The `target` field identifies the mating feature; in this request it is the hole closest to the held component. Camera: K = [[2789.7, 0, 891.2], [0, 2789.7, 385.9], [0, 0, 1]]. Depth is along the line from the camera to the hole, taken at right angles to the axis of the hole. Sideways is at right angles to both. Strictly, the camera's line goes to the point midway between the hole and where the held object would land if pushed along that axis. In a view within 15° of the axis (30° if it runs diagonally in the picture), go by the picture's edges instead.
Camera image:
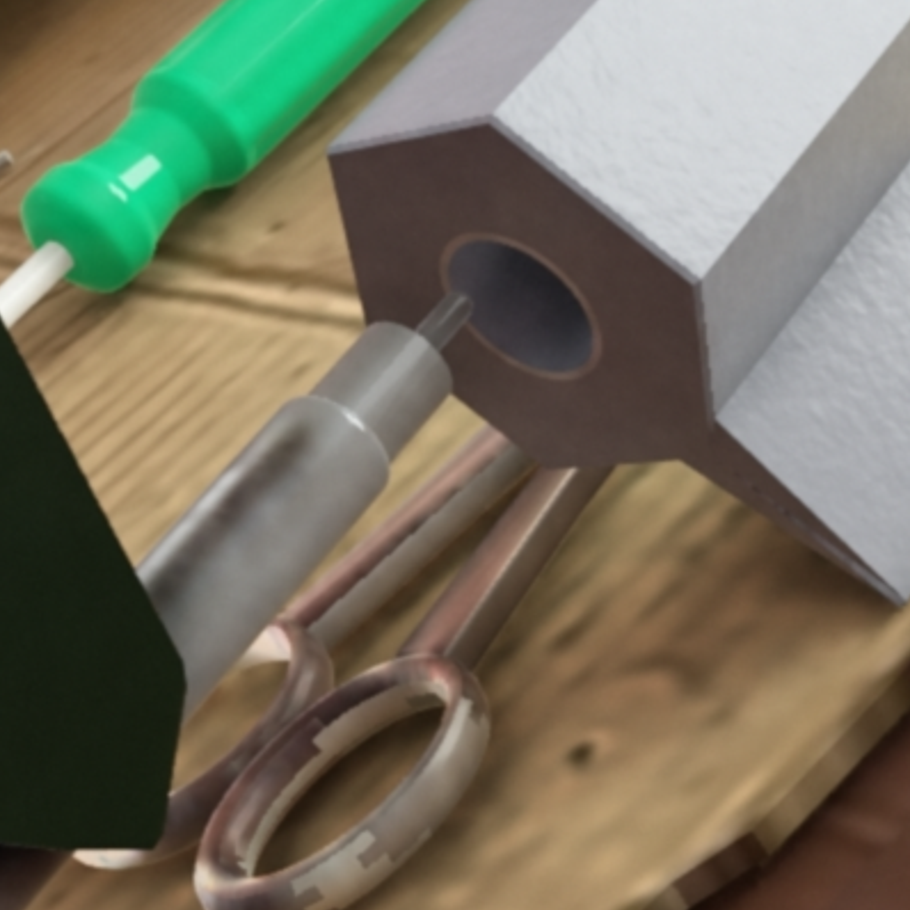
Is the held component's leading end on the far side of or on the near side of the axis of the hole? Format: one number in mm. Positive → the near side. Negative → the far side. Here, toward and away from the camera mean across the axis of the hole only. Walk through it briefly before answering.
Leading end at (465, 297), hole at (520, 307)
Gap along the axis ≈ 4.6 mm
Pushed straight in, it lands at (498, 259)
Its miss has a component of 22.9 px to the near side
Scale that way ≈ 7.33 px/mm
Offset = 22.9 / 7.33 = 3.1 mm
Answer: 3.1
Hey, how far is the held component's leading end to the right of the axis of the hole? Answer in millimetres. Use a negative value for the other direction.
-3.6
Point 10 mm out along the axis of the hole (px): (448, 391)
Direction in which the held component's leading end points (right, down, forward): [0.46, -0.65, 0.61]
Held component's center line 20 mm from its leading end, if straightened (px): (309, 475)
